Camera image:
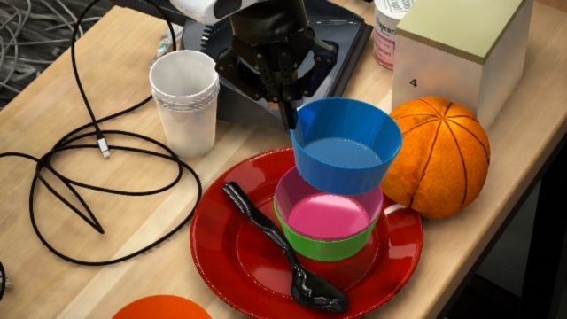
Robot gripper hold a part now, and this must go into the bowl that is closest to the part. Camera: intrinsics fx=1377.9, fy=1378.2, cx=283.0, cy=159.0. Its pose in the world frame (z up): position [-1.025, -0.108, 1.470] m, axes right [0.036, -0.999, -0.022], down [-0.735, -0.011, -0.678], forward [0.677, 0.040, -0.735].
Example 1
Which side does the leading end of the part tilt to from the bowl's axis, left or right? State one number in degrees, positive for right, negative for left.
-7

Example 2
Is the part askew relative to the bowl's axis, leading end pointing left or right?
left

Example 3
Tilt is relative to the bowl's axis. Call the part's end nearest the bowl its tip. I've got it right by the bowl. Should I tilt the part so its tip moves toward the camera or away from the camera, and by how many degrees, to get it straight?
Tip away from the camera, 8°

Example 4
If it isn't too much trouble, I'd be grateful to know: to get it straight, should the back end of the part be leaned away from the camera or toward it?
Toward

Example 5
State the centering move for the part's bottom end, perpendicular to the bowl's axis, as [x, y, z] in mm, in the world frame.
[1.7, 11.6, 0.0]

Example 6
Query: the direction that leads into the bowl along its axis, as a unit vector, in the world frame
[0.00, 0.00, -1.00]

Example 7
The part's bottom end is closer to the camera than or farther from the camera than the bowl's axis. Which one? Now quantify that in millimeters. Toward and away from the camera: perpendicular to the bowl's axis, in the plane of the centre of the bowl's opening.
1.7 mm closer

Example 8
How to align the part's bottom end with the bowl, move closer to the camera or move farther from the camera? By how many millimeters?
1.7 mm farther
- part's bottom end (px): [340, 167]
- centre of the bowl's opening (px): [329, 197]
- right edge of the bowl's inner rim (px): [381, 197]
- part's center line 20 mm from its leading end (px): [342, 153]
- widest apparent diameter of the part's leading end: 89 px
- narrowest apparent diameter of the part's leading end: 56 px
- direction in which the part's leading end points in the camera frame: [-0.11, 0.77, 0.63]
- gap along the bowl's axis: 50.6 mm
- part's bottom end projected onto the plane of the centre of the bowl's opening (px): [339, 198]
